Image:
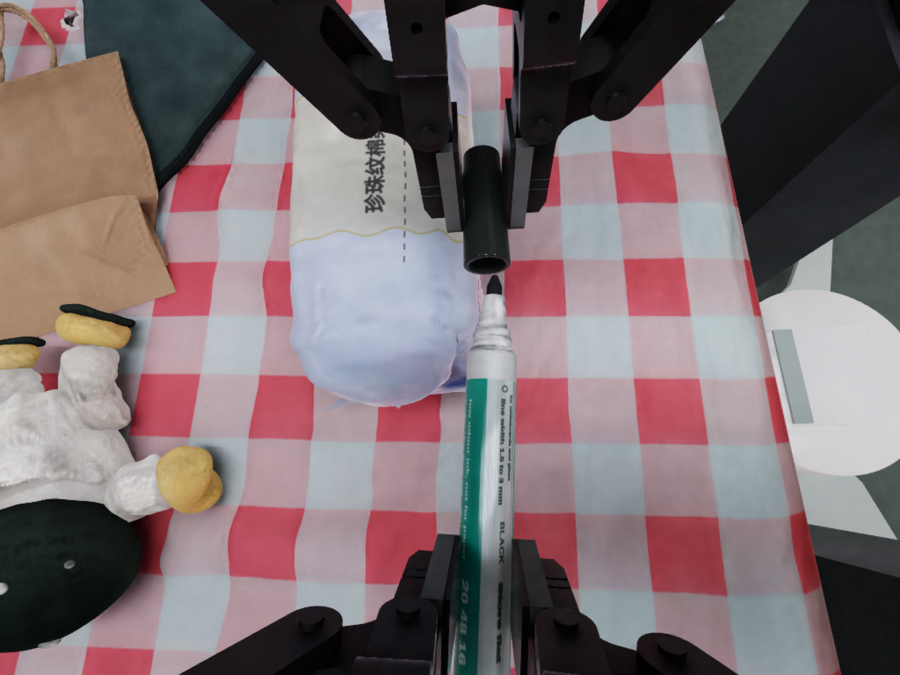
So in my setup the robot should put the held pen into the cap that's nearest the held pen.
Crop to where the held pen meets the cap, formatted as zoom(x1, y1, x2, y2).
zoom(390, 220, 560, 390)
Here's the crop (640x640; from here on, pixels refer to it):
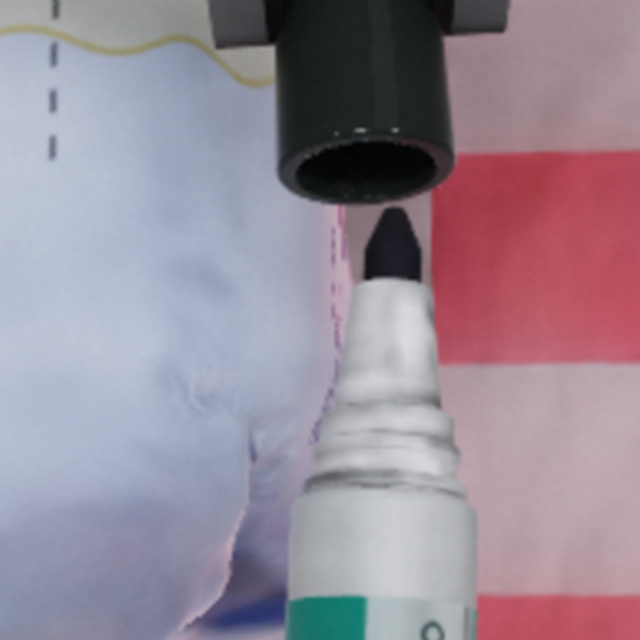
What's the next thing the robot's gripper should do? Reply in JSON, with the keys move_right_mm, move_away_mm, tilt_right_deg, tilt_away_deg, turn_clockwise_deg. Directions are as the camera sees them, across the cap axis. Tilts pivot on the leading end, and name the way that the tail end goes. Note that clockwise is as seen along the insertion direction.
{"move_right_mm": -2.3, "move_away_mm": 4.1, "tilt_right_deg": 5, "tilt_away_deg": -2, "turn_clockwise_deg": 0}
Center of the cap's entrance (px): (366, 171)
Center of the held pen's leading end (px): (394, 208)
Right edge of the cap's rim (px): (436, 166)
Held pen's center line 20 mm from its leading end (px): (387, 429)
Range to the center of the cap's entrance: 16.3 cm
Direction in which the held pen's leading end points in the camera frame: [0.05, -0.97, 0.22]
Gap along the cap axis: 0.55 cm
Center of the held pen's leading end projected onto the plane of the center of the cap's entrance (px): (391, 151)
